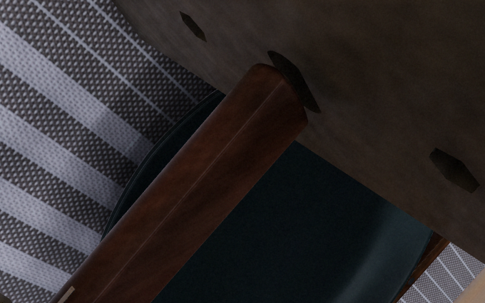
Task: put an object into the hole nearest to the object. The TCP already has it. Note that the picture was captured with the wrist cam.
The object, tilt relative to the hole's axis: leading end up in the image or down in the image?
up

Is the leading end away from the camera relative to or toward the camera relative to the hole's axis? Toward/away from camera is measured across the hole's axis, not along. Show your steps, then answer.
Leading end at x=287, y=86, hole at x=294, y=82
Gap along the axis ≈ 3.7 mm
Pushed straight in, it lands at x=301, y=73
Its miss has a component of 11.6 px toward the camera
Scale that way ≈ 1.47 px/mm
Offset = 11.6 / 1.47 = 7.9 mm
=> toward

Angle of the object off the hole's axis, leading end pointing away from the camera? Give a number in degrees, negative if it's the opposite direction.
+6
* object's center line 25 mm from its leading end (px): x=205, y=182
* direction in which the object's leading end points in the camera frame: [0.64, -0.76, 0.11]
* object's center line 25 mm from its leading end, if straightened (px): x=196, y=176
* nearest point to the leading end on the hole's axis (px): x=281, y=95
